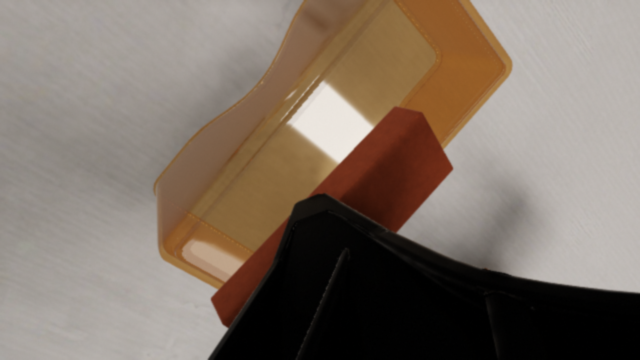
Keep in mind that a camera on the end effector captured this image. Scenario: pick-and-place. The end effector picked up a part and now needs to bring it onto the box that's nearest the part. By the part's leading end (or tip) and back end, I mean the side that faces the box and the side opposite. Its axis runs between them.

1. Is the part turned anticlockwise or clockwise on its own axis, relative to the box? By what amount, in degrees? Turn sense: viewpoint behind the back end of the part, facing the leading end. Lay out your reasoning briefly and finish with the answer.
Across its leading end, its midline runs from [238, 318] to [411, 133]
Matched to the box, that would run from [252, 326] to [402, 120]
So it's rolled about 9° clockwise
Final answer: 9 degrees clockwise
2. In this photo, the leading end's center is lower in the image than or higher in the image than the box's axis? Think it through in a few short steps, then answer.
Leading end at [328, 221], box at [349, 158]
Gap along the axis ≈ 18.6 mm
Pushed straight on, it lands at [314, 200]
Its miss has a component of 38.3 px toward the bottom of the picture
Scale that way ≈ 2.36 px/mm
Offset = 38.3 / 2.36 = 16.2 mm
Final answer: Lower
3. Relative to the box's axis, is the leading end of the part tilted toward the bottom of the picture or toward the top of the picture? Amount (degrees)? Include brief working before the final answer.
Leading end at [328, 221]
10 mm back along its center line: [343, 232]
If it were straight, that would be at [338, 234]
The difference has a component of 0.7 px toward the top of the picture
At about 2.63 px/mm, that's 0.7 / 2.63 = 0.3 mm
Its back end leans asin(0.3 / 10) = 2° that way, so its leading end points toward the bottom of the picture
Final answer: 2 degrees down
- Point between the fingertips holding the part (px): [352, 221]
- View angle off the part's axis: 39 degrees
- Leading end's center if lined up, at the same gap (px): [367, 174]
